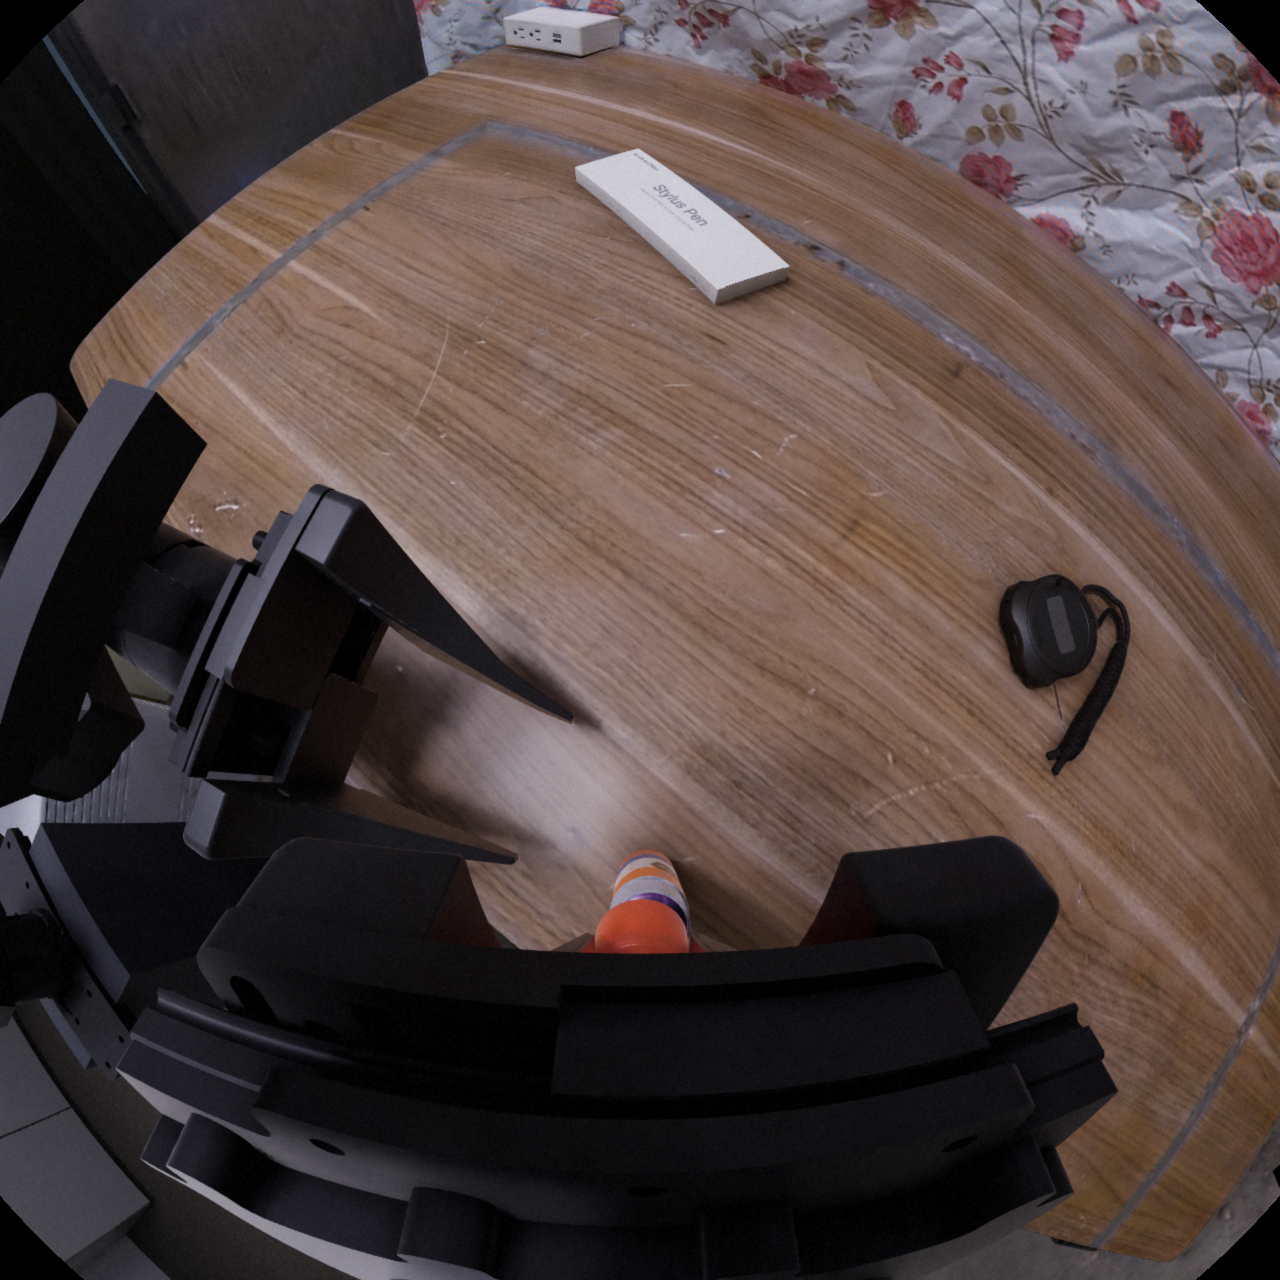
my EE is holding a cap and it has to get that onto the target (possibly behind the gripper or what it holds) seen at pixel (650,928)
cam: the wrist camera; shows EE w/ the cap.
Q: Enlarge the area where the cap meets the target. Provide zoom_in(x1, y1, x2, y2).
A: zoom_in(550, 860, 720, 1030)
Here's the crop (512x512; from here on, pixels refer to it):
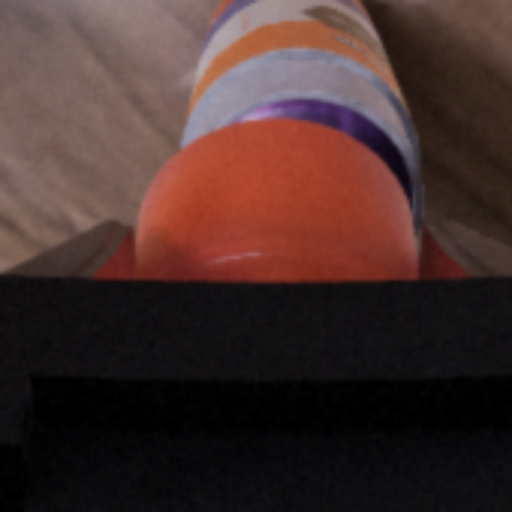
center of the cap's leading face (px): (275, 236)
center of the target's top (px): (303, 205)
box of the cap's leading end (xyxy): [137, 117, 412, 347]
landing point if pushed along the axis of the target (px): (275, 224)
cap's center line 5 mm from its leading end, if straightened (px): (275, 250)
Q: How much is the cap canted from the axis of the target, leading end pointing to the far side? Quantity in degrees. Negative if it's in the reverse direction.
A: -13
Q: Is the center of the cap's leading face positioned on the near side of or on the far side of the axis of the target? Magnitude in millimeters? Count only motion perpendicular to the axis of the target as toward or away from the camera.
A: far side, 2 mm
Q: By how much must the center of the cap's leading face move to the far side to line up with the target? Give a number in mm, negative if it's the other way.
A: -2
